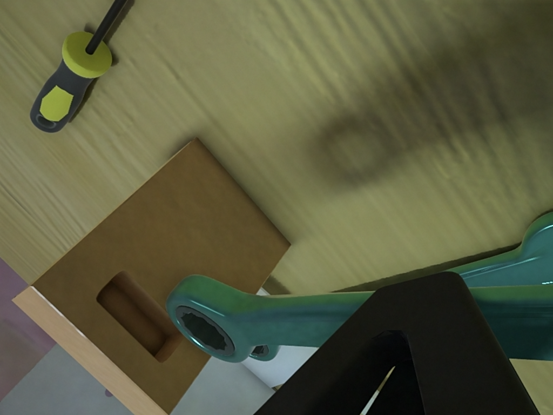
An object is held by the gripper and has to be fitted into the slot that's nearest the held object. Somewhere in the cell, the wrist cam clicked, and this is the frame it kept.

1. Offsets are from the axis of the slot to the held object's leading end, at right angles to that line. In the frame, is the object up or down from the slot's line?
It's down from the line in the frame.
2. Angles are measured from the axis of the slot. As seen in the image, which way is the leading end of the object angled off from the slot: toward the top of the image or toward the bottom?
top
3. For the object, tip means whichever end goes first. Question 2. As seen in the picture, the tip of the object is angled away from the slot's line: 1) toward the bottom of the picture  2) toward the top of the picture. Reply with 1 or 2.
2
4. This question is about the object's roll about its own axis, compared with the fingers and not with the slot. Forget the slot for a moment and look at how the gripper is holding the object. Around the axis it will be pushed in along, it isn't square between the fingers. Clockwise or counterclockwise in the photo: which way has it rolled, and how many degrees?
counterclockwise, 2 degrees
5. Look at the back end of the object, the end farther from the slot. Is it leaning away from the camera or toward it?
Away
